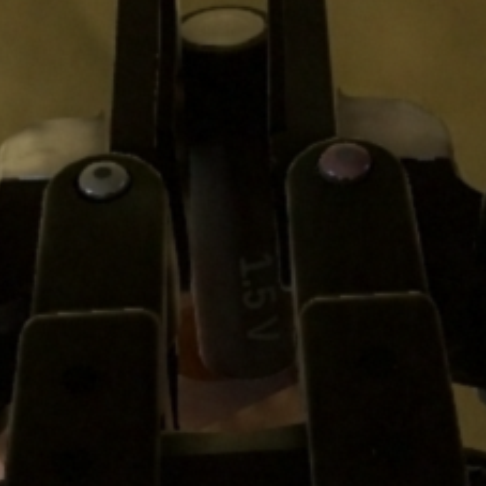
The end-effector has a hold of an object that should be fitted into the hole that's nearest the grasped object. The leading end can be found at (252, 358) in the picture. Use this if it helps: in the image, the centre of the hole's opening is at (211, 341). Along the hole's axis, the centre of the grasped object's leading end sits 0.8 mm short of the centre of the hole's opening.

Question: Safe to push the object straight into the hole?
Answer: No. Tilt the object's back end 6 degrees right and 9 degrees toward the camera, pivoting on its leading end. Move the object 6 mm left and 4 mm away from the camera. Then slide it straight in.
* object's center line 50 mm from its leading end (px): (222, 30)
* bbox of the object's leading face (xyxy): [202, 329, 301, 389]
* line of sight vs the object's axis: 53 degrees
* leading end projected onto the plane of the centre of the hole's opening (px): (252, 362)
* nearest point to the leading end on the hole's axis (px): (211, 337)
